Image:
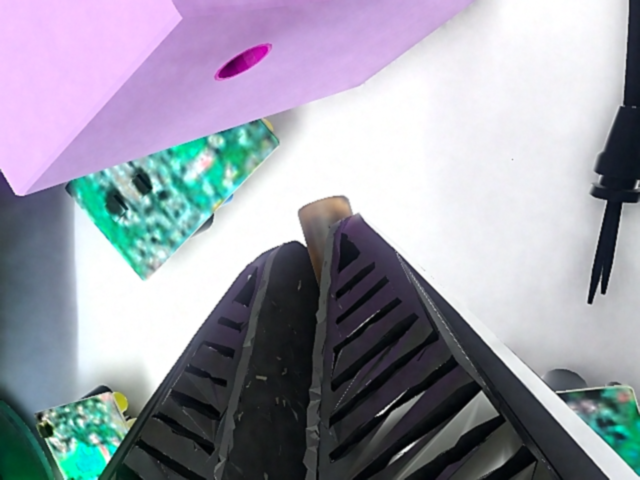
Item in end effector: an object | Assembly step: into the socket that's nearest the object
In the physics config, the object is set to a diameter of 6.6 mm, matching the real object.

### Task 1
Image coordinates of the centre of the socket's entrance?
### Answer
(243, 62)

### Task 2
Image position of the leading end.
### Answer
(322, 204)

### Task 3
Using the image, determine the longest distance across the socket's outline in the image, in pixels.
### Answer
57

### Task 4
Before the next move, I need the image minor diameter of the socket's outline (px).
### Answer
15

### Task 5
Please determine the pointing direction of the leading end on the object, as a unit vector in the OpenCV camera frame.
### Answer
[-0.28, -0.95, 0.16]

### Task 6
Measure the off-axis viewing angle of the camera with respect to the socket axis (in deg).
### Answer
75.2

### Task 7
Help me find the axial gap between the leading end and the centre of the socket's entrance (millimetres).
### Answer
20.6

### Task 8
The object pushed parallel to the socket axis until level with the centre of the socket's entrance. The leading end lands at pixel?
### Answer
(238, 59)

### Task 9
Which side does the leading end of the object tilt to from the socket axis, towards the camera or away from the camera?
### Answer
away

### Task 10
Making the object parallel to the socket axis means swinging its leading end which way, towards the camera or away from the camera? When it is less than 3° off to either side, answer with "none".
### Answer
towards

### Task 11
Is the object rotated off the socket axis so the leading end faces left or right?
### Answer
right

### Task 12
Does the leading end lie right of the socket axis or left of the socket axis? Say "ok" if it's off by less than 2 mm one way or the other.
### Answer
ok

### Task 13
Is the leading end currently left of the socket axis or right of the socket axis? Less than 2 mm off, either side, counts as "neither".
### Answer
neither

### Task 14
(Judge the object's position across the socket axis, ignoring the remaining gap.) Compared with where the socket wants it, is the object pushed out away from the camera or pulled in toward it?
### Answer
Pulled in
